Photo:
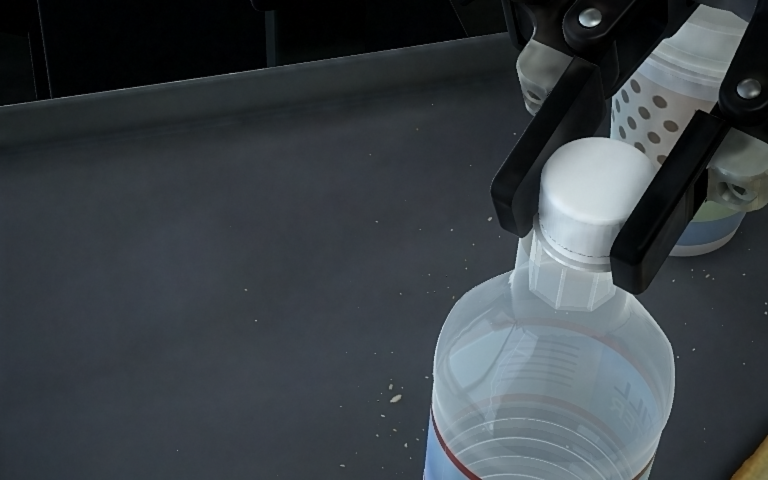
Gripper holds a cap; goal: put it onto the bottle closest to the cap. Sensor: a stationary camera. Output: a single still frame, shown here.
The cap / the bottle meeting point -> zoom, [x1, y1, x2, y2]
[510, 110, 740, 340]
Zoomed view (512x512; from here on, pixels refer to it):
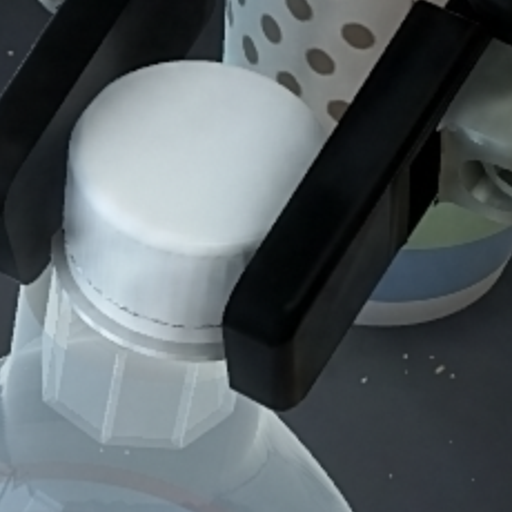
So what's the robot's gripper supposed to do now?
Swing the cap's tail end 3 degrees right and 5 degrees away from the camera, pivoting on its bottom. Move the cap 3 mm left and 3 mm away from the camera. Then push it straight on.
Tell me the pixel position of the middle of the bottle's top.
(153, 291)
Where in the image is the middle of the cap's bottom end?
(187, 259)
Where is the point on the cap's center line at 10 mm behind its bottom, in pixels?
(195, 192)
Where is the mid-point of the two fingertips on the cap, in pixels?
(120, 299)
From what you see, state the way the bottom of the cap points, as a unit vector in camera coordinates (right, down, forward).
[0.03, 0.65, 0.76]
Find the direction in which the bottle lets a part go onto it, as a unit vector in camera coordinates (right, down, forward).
[-0.03, 0.70, 0.71]
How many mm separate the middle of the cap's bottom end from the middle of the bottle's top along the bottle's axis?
8 mm
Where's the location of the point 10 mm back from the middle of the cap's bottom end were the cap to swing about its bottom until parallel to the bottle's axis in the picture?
(201, 187)
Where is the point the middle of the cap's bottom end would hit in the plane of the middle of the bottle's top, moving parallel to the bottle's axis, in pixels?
(175, 313)
